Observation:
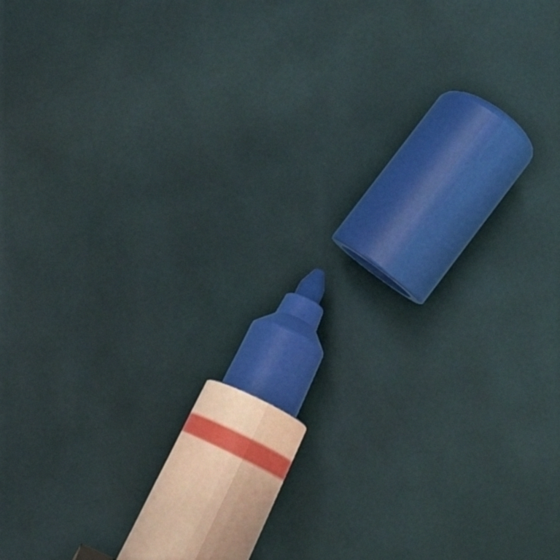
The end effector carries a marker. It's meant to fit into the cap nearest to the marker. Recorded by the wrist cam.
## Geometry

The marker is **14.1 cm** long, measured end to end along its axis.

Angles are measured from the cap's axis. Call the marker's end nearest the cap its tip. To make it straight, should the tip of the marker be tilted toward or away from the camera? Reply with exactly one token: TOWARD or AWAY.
TOWARD

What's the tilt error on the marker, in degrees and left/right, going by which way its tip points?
12° left

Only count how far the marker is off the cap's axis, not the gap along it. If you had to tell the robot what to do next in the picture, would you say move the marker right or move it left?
I'd say move it right.
